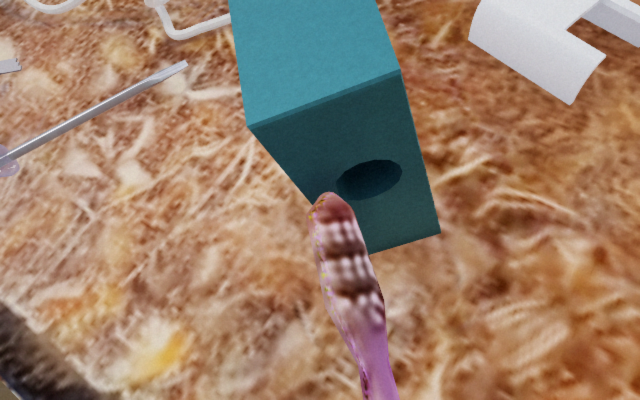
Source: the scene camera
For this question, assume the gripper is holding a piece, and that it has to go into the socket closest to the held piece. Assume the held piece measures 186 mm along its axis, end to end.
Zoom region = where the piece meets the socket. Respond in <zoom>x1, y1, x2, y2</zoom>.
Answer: <zoom>140, 30, 510, 400</zoom>
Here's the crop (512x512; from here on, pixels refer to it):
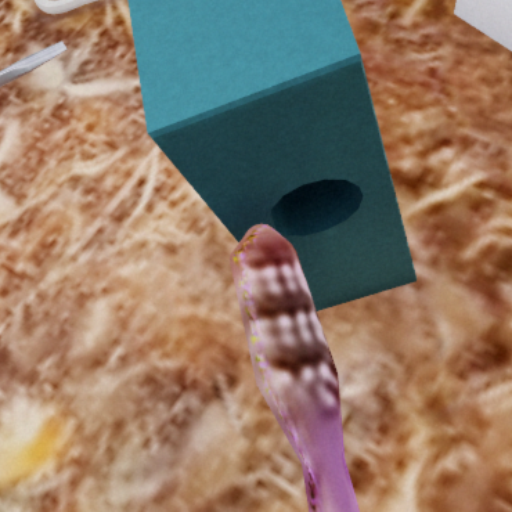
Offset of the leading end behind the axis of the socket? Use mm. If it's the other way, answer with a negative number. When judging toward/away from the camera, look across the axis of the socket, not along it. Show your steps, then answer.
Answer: Leading end at [257, 234], socket at [314, 209]
Gap along the axis ≈ 4.8 mm
Pushed straight in, it lands at [252, 211]
Its miss has a component of 13.6 px toward the viewer
Scale that way ≈ 2.68 px/mm
Offset = 13.6 / 2.68 = 5.1 mm
So: -5.1
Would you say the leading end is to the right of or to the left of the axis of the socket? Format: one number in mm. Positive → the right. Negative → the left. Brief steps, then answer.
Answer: Leading end at [257, 234], socket at [314, 209]
Gap along the axis ≈ 4.8 mm
Pushed straight in, it lands at [252, 211]
Its miss has a component of 60.3 px to the left
Scale that way ≈ 5.49 px/mm
Offset = 60.3 / 5.49 = 11.0 mm
So: -11.0
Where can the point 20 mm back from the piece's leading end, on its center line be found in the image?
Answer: [283, 341]
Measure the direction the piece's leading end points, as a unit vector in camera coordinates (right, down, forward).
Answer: [-0.20, -0.86, 0.46]
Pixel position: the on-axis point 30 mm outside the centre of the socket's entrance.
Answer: [357, 364]
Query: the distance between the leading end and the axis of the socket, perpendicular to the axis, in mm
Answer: 12.1 mm
